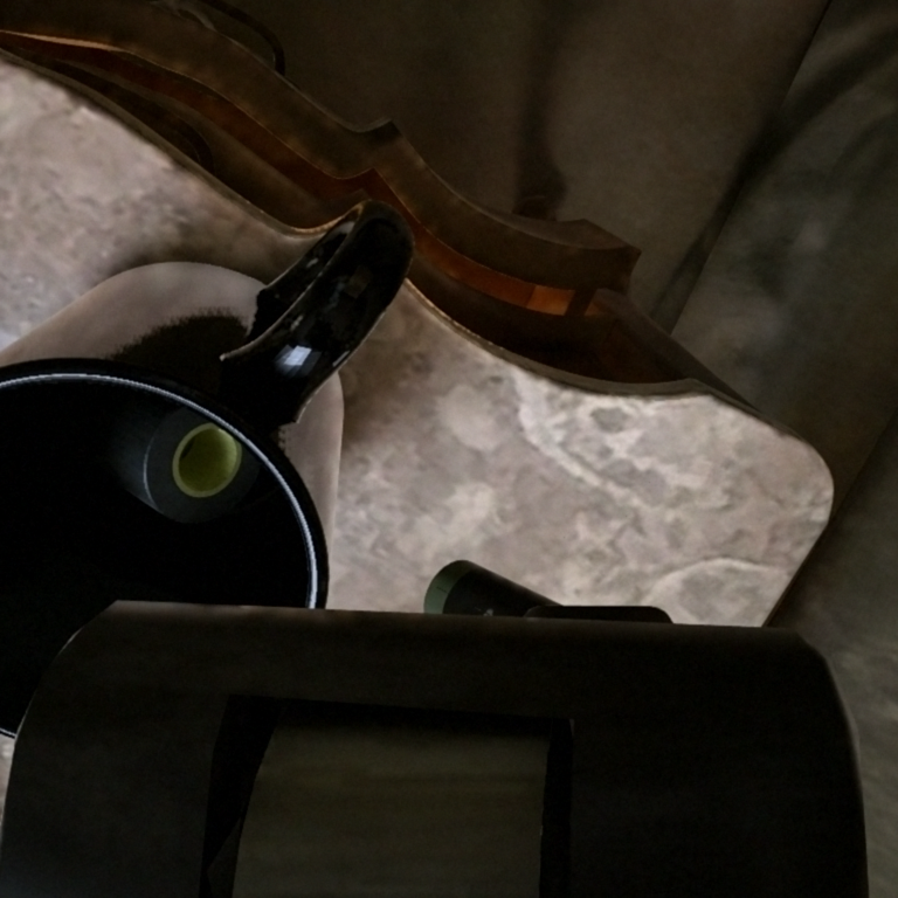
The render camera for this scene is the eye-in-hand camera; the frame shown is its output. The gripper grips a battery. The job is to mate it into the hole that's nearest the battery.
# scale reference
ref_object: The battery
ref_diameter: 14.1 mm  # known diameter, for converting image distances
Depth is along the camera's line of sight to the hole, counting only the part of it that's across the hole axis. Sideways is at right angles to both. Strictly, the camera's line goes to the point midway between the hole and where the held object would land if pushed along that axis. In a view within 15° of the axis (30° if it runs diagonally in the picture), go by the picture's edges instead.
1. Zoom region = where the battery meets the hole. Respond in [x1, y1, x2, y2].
[10, 270, 540, 800]
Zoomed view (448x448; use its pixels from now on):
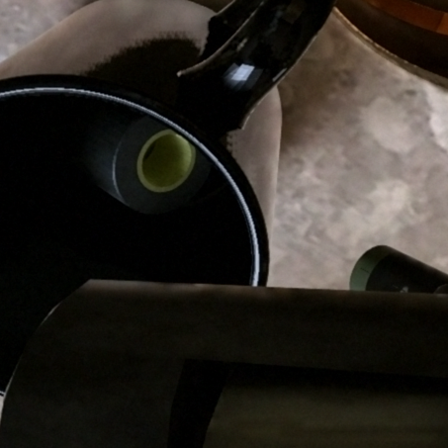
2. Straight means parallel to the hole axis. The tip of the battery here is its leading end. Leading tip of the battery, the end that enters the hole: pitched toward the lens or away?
Away
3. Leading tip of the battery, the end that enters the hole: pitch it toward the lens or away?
Toward the lens
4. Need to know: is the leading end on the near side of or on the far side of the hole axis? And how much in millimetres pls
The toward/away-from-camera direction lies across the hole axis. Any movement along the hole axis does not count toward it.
Far side, 3.6 mm
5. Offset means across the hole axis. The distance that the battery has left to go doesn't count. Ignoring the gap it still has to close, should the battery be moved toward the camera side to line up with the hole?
Yes
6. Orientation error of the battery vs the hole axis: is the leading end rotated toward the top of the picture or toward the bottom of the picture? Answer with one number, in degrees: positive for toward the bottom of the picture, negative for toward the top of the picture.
1
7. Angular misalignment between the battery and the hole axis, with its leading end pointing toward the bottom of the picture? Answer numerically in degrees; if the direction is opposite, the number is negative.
1
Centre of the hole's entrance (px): (167, 160)
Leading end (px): (370, 273)
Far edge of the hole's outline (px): (186, 171)
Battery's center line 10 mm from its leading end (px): (401, 290)
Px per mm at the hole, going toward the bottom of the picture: 3.7
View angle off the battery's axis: 47°
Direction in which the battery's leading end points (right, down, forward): [-0.65, -0.22, 0.73]
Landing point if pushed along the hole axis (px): (176, 165)
